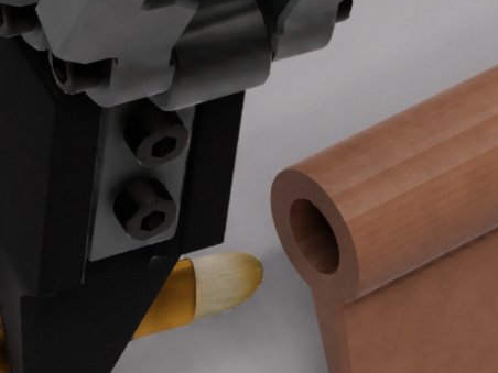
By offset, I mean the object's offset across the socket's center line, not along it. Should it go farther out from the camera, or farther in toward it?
Farther in toward the camera, 8.8 mm.
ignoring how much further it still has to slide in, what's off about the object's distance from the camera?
it's too far
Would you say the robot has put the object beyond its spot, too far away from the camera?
Yes
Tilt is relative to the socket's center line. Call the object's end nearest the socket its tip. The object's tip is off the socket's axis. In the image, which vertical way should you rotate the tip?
Up
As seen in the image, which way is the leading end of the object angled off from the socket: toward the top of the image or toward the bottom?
bottom
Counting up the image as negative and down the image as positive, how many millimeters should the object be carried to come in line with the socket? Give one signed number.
-0.9 mm
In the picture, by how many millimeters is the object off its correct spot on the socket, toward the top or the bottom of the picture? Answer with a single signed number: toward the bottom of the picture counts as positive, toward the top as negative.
+0.9 mm
